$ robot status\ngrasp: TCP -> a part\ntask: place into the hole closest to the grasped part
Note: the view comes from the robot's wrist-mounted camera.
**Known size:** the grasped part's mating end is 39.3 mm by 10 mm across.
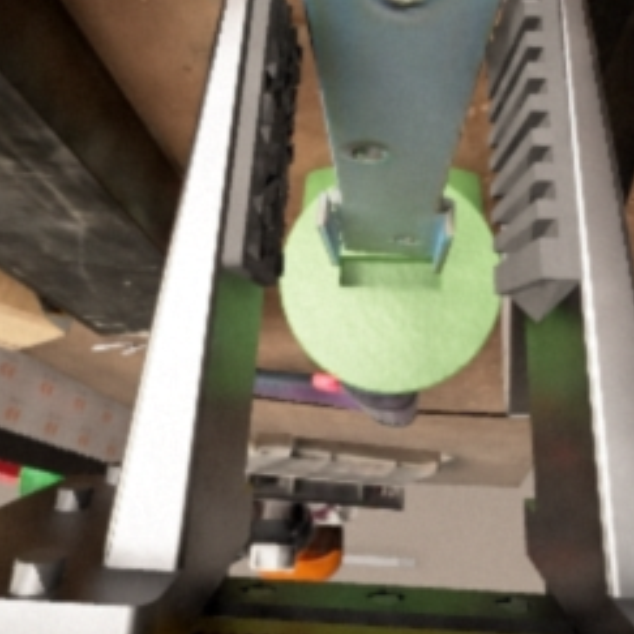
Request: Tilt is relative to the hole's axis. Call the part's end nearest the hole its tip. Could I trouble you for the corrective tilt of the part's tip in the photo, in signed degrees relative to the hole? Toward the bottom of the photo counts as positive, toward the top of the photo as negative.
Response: -2°
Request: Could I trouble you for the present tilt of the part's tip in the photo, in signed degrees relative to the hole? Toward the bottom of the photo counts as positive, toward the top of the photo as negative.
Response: +2°
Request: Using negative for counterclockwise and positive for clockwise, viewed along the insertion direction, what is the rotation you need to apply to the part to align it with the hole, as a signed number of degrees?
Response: -3°
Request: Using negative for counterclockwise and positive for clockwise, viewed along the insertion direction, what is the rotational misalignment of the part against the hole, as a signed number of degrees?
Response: +3°
